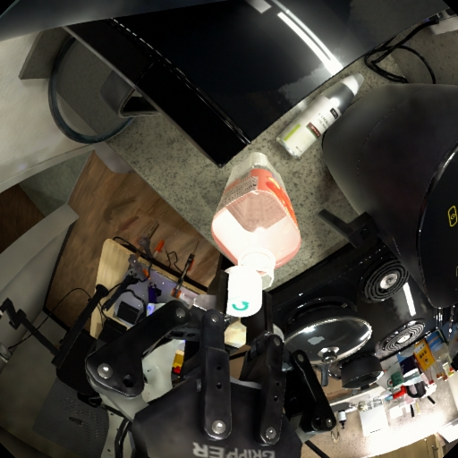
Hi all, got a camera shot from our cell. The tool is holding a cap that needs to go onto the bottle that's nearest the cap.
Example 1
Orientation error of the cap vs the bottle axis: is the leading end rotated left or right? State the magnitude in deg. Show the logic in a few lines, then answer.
Leading end at (241, 281)
20 mm back along its center line: (239, 301)
If it were straight, that would be at (239, 301)
The difference has a component of 0.1 px right
At about 1.48 px/mm, that's 0.1 / 1.48 = 0.1 mm
Its tail end leans asin(0.1 / 20) = 0° that way
So: 0°
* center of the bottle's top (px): (257, 280)
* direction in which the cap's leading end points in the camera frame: [0.10, -0.49, 0.87]
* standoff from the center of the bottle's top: 5.7 mm
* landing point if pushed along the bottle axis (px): (241, 276)
